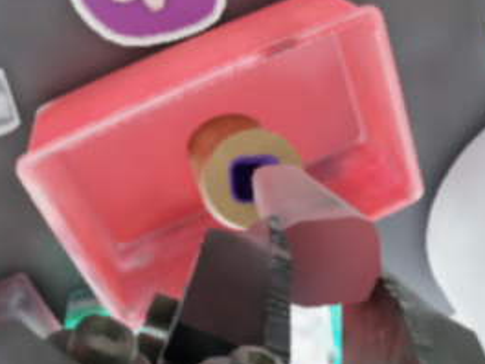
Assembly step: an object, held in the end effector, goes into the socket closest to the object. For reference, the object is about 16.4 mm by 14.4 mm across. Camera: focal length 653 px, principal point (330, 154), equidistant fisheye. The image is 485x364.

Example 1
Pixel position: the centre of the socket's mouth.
(255, 178)

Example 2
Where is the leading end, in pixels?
(276, 185)

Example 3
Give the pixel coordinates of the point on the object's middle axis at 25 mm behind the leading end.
(282, 194)

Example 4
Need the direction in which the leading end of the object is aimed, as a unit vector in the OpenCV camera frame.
[-0.15, -0.05, 0.99]

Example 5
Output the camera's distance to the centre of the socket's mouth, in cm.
24.4 cm

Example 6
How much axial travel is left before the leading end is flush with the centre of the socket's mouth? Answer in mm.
Hard to tell from nearly end-on: probably 0 to 23 mm. A look from the side would help.

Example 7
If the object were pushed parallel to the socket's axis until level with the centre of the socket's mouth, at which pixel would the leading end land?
(266, 189)

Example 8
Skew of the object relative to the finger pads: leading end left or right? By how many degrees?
1° left

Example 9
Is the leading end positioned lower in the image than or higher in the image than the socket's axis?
lower

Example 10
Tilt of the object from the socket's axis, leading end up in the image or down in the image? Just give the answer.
up

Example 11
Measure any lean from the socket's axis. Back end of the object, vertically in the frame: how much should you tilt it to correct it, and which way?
10°, up

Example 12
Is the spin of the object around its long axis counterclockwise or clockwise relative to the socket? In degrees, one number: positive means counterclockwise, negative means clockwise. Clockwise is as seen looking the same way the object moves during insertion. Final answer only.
1

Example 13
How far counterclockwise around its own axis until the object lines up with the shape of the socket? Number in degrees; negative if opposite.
-1

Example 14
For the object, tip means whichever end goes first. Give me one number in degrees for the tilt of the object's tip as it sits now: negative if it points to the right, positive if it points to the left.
-7°

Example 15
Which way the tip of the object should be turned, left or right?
It should be turned to the left.

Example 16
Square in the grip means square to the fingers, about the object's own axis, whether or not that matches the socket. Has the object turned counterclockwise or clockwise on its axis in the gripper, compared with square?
counterclockwise
